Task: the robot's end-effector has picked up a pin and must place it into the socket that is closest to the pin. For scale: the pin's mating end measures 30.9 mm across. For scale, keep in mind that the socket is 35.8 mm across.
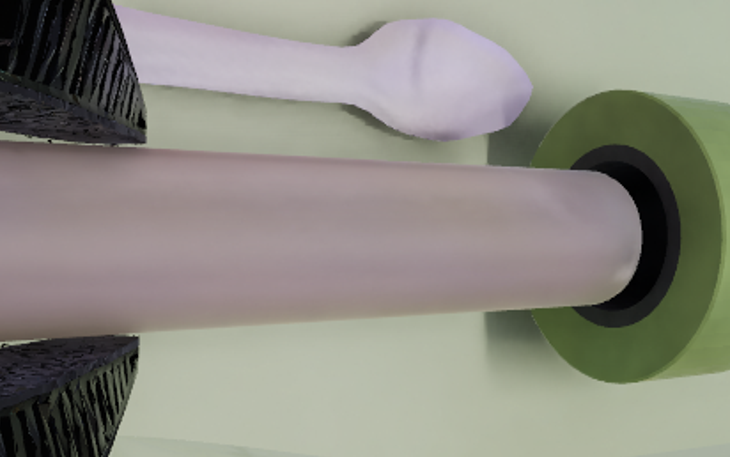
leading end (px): (596,237)
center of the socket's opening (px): (610,235)
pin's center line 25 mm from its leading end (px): (514,238)
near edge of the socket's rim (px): (667,236)
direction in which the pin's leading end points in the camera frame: [0.70, 0.03, 0.72]
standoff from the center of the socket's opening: 7.6 mm
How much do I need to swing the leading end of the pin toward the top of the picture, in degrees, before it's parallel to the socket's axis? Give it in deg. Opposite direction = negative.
0
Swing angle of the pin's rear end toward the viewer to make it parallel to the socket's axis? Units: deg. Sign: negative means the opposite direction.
-1
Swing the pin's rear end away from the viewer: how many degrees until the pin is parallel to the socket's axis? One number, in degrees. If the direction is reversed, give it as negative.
1
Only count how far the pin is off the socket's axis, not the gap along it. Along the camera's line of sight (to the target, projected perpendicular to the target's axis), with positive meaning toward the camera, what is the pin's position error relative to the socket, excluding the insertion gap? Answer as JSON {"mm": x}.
{"mm": 3.1}
